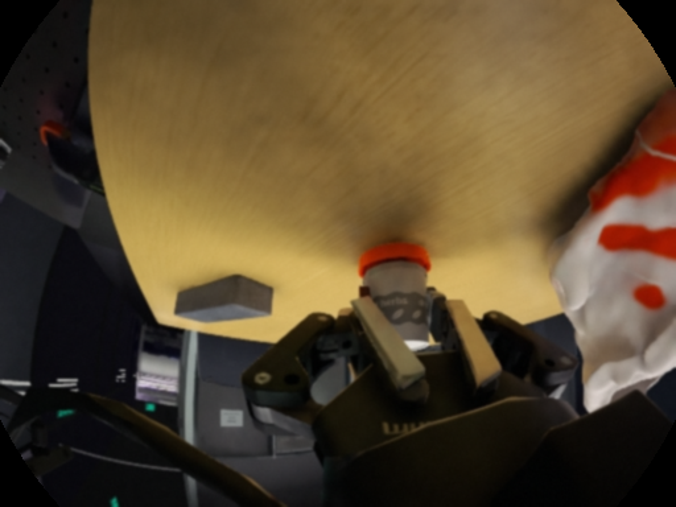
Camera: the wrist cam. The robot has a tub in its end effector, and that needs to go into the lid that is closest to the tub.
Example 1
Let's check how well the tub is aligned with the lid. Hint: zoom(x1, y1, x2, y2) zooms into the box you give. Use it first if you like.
zoom(320, 220, 460, 360)
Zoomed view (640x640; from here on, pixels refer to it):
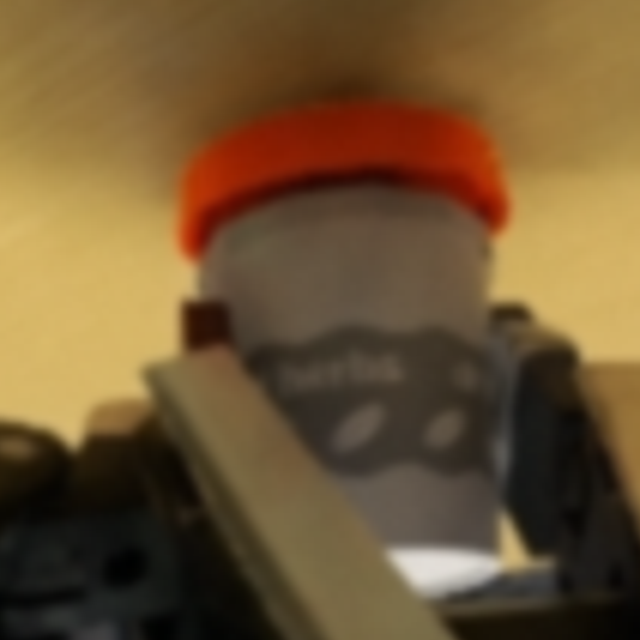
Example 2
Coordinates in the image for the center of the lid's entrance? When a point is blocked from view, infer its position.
[345, 234]
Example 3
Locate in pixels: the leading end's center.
[345, 261]
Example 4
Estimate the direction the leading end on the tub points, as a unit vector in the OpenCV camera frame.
[0.02, -0.84, 0.54]
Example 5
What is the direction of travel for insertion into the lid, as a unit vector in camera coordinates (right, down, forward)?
[0.00, -0.90, 0.44]
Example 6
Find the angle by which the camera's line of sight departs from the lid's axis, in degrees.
69
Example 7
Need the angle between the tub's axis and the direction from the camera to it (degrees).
63
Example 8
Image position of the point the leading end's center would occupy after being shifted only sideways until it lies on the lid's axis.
[348, 261]
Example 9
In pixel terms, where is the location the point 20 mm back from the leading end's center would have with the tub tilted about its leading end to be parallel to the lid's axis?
[356, 388]
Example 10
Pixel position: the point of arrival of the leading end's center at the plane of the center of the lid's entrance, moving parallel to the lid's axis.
[343, 234]
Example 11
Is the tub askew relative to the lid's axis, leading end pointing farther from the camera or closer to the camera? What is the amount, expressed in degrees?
7° farther
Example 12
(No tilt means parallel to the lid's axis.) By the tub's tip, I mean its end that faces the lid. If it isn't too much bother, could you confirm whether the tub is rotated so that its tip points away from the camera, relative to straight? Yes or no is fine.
Yes
